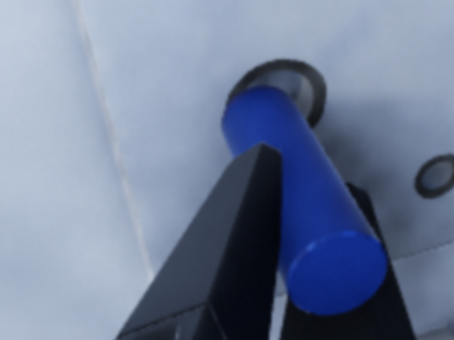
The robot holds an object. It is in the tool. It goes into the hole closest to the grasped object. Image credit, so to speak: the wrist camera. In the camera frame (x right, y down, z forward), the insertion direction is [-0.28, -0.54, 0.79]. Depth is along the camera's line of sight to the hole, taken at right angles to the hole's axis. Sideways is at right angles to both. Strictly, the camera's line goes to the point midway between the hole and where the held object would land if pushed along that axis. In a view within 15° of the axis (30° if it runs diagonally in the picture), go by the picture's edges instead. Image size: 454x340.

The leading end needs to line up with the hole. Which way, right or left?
right
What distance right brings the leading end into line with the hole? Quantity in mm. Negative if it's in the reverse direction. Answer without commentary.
4.3
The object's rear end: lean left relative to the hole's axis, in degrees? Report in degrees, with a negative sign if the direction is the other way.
1
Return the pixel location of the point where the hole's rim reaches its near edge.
(258, 76)
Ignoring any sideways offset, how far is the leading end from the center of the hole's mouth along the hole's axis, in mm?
1.4 mm
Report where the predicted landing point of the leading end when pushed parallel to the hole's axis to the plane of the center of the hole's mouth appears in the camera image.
(257, 116)
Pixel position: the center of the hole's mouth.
(276, 107)
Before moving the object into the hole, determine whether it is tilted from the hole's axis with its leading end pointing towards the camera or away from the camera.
away
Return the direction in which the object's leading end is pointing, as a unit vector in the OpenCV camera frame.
[-0.22, -0.49, 0.85]
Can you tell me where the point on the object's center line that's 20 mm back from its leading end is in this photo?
(285, 172)
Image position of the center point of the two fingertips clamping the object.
(289, 171)
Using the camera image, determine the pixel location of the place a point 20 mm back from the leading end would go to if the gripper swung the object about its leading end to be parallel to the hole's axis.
(291, 177)
